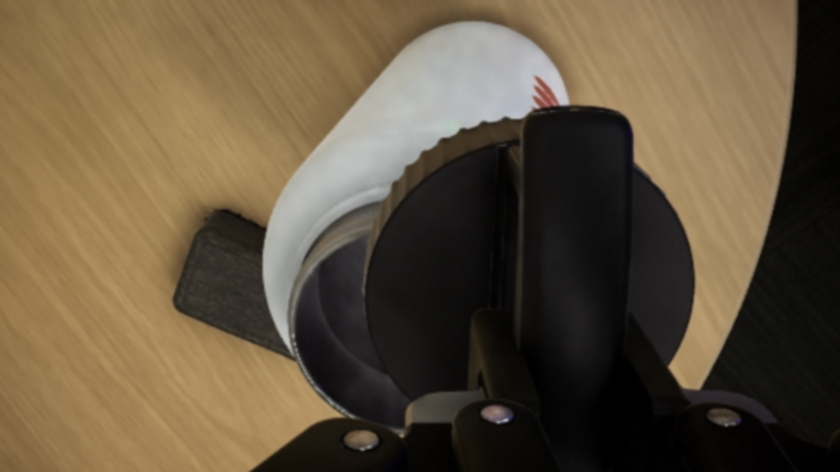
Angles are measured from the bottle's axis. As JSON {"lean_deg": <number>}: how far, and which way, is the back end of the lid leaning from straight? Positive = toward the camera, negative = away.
{"lean_deg": 3}
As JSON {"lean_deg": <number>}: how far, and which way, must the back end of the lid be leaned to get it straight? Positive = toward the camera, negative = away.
{"lean_deg": -3}
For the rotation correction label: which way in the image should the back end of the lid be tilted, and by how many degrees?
Left, 9°
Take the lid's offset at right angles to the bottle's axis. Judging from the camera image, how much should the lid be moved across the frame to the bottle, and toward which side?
22.8 mm toward the left
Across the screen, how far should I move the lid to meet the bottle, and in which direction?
22.8 mm to the left
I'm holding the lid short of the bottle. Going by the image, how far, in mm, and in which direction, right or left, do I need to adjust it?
22.8 mm, left
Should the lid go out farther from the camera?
Yes
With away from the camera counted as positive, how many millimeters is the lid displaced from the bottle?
-27.5 mm
